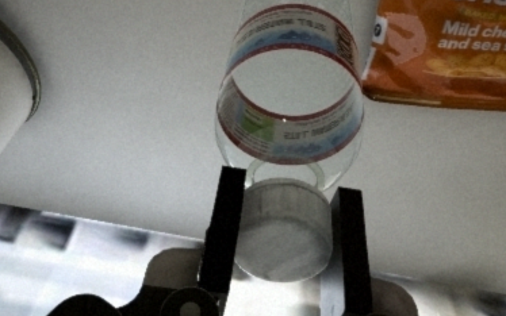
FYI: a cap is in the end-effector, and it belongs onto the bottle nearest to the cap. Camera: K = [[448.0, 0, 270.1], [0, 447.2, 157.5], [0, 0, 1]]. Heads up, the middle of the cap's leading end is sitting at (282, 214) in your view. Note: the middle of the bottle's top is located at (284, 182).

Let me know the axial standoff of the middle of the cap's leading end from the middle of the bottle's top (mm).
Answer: 31 mm
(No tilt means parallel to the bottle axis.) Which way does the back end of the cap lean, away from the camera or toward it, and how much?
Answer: Toward the camera, 6 degrees.
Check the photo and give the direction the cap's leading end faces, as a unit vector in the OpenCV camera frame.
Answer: [0.05, -0.62, 0.79]
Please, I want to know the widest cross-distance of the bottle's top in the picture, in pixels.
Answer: 80 px
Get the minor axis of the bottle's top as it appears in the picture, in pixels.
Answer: 54 px
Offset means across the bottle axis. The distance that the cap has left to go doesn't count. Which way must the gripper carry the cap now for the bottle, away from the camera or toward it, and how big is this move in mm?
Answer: Away from the camera, 19 mm.
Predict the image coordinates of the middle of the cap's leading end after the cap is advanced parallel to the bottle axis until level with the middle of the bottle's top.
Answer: (287, 144)
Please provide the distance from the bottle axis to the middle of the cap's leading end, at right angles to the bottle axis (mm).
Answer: 19 mm
